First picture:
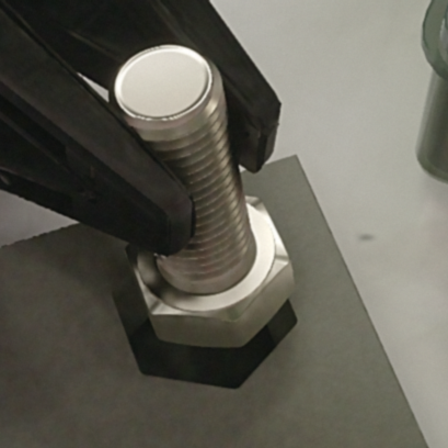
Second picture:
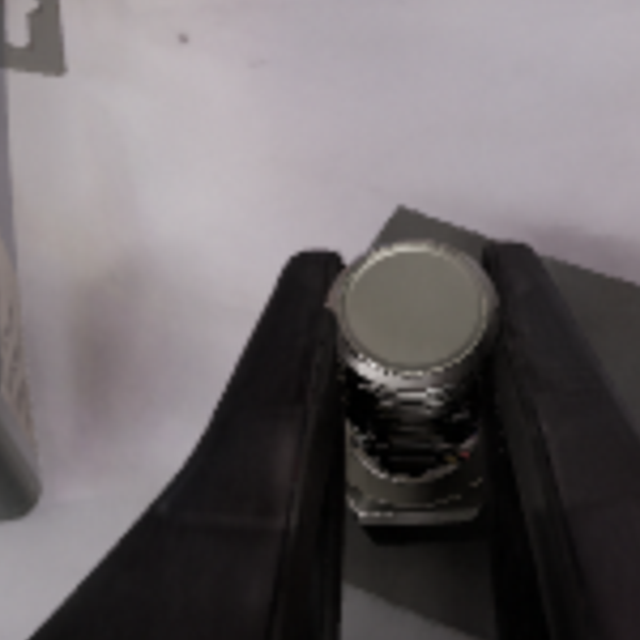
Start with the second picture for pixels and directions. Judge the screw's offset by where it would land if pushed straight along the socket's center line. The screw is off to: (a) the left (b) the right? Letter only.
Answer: a

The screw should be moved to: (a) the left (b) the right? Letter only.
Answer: b

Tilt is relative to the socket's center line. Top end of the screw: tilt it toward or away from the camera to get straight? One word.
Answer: away

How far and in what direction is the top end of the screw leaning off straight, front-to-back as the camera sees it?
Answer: 11° toward the camera

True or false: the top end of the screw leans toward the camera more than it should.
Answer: True
